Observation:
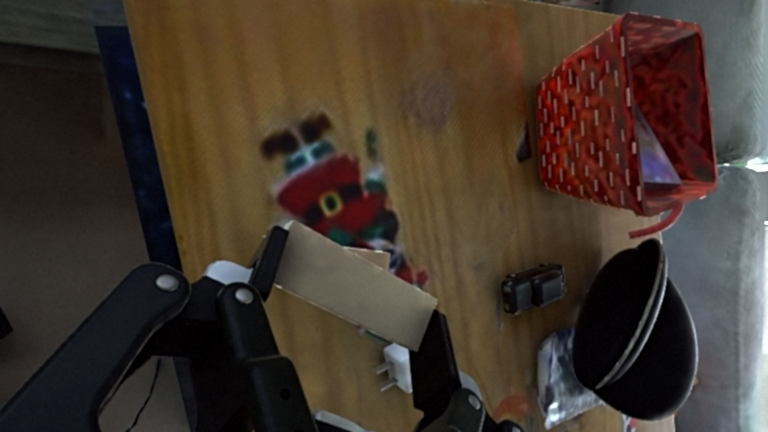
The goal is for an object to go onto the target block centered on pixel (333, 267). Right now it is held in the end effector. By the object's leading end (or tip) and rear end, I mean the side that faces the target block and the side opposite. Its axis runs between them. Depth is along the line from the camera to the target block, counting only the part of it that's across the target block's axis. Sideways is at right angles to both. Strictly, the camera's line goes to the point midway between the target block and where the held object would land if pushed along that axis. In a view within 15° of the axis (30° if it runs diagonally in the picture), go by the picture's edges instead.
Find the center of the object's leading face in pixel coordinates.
(347, 288)

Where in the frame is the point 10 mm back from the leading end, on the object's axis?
(355, 289)

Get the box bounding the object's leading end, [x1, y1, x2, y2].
[256, 223, 422, 347]

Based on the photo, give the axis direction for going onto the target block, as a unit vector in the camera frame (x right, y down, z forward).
[-0.48, -0.01, 0.88]

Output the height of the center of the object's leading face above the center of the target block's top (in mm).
52.1 mm

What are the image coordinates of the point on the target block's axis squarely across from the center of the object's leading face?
(374, 282)

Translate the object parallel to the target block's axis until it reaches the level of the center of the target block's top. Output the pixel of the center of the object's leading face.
(312, 271)

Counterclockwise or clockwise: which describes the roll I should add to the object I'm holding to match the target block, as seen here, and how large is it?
Counterclockwise, 22°.

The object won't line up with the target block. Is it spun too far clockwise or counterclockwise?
It's spun 22° too far clockwise.

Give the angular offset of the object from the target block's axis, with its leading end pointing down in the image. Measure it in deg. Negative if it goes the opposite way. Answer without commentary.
7

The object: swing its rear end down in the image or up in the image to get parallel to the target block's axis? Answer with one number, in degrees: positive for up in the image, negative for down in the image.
-7

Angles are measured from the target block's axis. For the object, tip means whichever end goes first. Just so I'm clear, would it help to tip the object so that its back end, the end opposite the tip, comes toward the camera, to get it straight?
No

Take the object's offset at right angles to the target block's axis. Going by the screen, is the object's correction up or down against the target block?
The correction is up on the screen.

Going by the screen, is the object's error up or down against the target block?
The error is down on the screen.

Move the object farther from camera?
Yes

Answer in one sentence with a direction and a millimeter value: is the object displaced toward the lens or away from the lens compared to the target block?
It is displaced 11.4 mm toward the lens.
